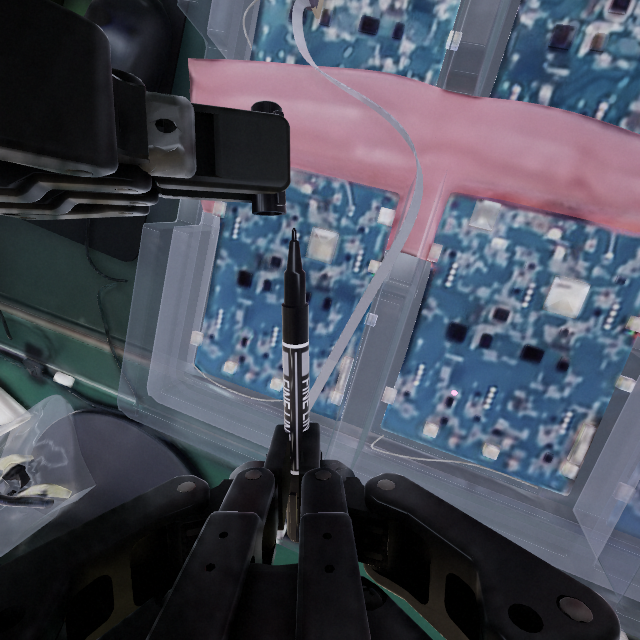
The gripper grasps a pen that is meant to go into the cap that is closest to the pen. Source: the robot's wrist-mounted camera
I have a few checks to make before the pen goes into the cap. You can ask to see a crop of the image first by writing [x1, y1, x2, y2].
[210, 160, 350, 300]
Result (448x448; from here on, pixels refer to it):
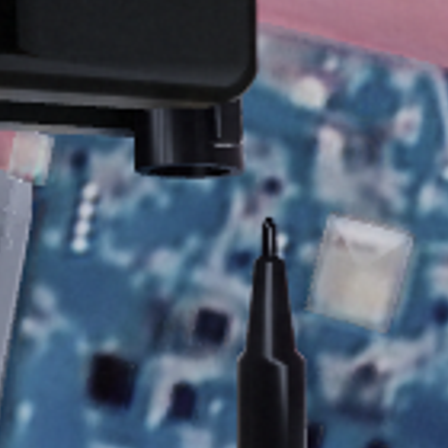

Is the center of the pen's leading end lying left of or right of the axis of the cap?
right

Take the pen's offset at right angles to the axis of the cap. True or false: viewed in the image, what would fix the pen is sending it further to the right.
False

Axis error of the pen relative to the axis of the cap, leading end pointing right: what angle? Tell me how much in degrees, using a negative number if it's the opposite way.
-1

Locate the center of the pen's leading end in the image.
[268, 216]

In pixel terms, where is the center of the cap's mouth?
[190, 170]

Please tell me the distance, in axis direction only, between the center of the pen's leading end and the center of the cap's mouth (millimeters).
4.1 mm

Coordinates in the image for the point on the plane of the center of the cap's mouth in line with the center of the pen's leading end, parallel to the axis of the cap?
[268, 175]

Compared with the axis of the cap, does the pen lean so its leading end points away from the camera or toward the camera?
toward

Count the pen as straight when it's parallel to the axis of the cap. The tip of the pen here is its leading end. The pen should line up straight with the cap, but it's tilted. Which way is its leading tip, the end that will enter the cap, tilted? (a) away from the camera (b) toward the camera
b

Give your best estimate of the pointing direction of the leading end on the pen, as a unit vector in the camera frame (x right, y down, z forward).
[0.01, -0.94, -0.33]

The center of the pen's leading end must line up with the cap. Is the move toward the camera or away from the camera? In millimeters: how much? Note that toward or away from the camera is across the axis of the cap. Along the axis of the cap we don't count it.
toward, 2.4 mm

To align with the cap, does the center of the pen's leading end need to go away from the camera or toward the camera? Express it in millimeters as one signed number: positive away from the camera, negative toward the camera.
-2.4

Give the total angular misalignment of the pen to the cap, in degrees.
12°
